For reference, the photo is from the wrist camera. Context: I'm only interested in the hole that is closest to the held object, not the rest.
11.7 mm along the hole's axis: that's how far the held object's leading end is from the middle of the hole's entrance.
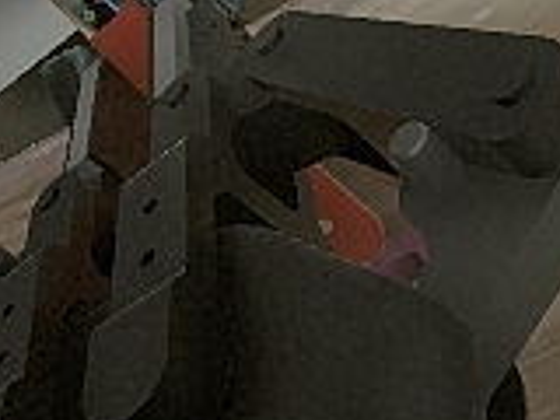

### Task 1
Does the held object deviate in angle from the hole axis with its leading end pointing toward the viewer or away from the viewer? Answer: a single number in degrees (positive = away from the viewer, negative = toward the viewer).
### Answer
3

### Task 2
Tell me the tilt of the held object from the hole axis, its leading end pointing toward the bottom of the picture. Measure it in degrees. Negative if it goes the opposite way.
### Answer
-1

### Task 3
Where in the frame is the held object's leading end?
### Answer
[367, 257]

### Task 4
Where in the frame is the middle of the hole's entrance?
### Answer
[392, 280]

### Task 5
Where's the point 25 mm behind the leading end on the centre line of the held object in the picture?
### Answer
[303, 199]

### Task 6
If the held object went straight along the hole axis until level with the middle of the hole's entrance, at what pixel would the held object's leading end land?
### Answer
[394, 283]

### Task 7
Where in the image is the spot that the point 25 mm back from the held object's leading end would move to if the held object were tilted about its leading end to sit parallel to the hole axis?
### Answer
[302, 196]
